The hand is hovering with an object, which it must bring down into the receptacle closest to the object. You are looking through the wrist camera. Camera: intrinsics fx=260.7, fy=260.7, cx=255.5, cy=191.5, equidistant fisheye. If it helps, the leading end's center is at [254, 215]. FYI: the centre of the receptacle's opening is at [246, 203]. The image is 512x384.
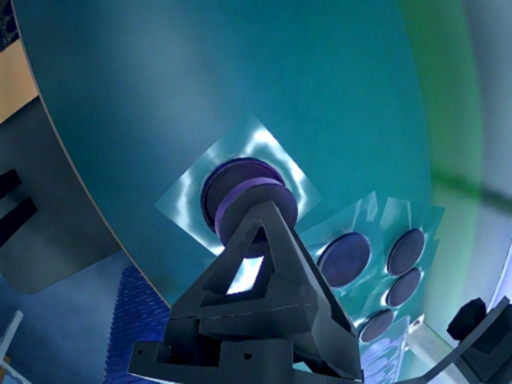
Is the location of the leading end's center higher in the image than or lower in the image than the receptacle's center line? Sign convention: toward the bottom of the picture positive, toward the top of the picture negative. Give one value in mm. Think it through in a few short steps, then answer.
Leading end at [254, 215], receptacle at [246, 203]
Gap along the axis ≈ 11.3 mm
Pushed straight in, it lands at [249, 208]
Its miss has a component of 5.5 px toward the bottom of the picture
Scale that way ≈ 1.32 px/mm
Offset = 5.5 / 1.32 = 4.2 mm
Final answer: 4.2
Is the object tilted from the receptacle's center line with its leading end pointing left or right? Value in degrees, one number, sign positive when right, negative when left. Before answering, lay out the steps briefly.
Leading end at [254, 215]
10 mm back along its center line: [260, 222]
If it were straight, that would be at [258, 221]
The difference has a component of 2.2 px right
At about 1.53 px/mm, that's 2.2 / 1.53 = 1.4 mm
Its rear end leans asin(1.4 / 10) = 8° that way, so its leading end points left
Final answer: -8
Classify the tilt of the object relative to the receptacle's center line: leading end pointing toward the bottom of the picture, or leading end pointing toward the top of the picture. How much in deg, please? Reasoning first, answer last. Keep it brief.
Leading end at [254, 215]
10 mm back along its center line: [260, 222]
If it were straight, that would be at [258, 221]
The difference has a component of 1.4 px toward the bottom of the picture
At about 1.42 px/mm, that's 1.4 / 1.42 = 1.0 mm
Its rear end leans asin(1.0 / 10) = 6° that way, so its leading end points toward the top of the picture
Final answer: 6° up
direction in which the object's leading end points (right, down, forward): [-0.42, -0.40, 0.82]
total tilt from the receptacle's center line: 10°
